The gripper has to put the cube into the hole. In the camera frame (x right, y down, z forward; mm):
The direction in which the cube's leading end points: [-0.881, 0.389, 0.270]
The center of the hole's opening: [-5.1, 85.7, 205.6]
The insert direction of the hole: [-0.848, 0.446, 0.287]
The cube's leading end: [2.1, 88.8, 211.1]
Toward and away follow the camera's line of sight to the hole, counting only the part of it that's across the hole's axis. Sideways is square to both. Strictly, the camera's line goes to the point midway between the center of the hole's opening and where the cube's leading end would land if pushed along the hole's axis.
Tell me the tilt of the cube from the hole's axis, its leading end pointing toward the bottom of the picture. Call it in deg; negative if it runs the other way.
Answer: -3
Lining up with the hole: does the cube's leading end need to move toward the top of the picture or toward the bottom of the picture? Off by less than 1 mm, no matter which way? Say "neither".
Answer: Up
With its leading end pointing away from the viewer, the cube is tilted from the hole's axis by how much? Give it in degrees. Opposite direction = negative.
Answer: -2
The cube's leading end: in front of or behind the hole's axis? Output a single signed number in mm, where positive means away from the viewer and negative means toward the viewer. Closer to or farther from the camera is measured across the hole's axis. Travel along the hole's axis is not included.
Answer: 8
